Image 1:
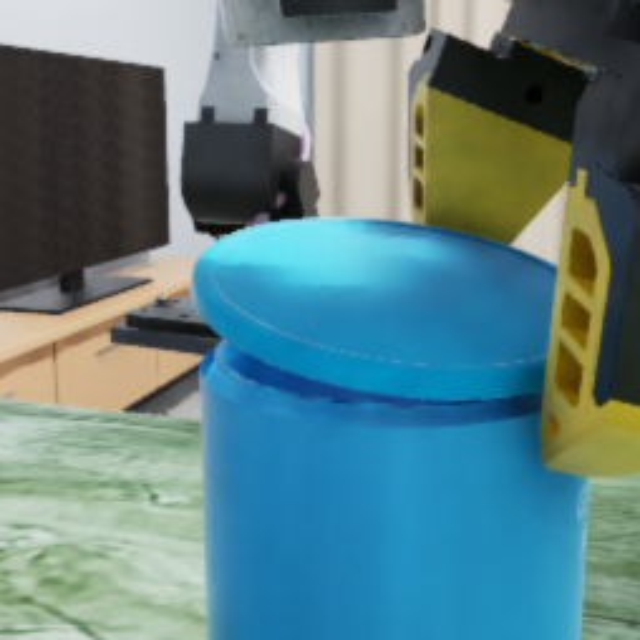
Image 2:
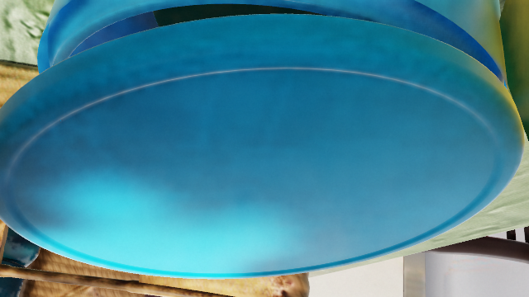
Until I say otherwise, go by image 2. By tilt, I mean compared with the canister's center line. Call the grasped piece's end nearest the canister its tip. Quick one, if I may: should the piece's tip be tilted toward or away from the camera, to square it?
Toward
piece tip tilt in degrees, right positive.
-10.4
